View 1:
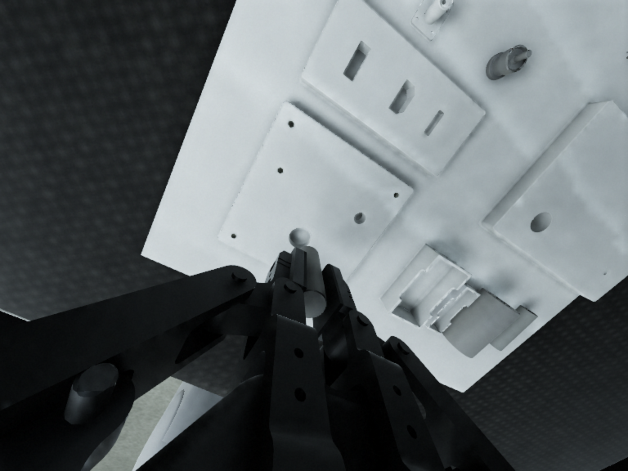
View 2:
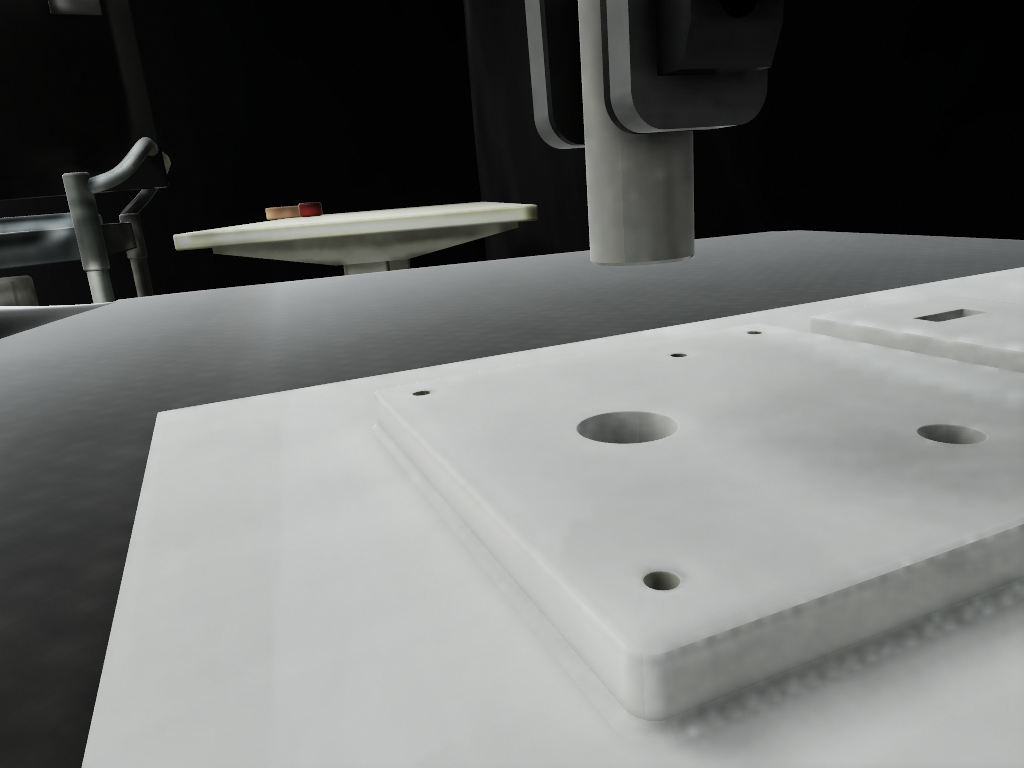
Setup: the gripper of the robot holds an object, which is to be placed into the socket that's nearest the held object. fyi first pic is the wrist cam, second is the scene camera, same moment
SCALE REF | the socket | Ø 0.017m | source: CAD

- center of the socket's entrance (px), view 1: (300, 238)
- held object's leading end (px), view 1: (306, 256)
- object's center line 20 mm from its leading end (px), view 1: (307, 271)
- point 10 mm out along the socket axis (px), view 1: (300, 243)
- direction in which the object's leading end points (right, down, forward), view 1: [-0.06, -0.36, 0.93]
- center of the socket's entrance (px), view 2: (627, 425)
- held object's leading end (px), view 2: (642, 260)
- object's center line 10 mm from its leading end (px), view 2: (639, 194)
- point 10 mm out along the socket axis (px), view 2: (625, 369)
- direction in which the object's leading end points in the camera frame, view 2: [0.08, 0.97, 0.25]
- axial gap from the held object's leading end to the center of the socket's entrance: 28.6 mm
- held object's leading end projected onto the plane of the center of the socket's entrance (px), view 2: (647, 432)
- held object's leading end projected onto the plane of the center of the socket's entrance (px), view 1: (305, 240)
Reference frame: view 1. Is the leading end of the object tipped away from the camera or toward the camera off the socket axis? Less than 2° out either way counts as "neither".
neither
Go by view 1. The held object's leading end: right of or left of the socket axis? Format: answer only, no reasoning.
right
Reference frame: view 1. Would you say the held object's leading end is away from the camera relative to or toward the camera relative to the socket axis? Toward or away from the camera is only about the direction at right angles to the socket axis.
away
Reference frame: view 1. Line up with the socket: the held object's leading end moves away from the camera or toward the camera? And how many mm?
1.8 mm toward
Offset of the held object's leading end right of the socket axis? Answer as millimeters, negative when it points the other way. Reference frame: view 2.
3.4
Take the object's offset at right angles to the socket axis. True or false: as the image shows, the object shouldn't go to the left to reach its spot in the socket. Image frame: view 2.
False
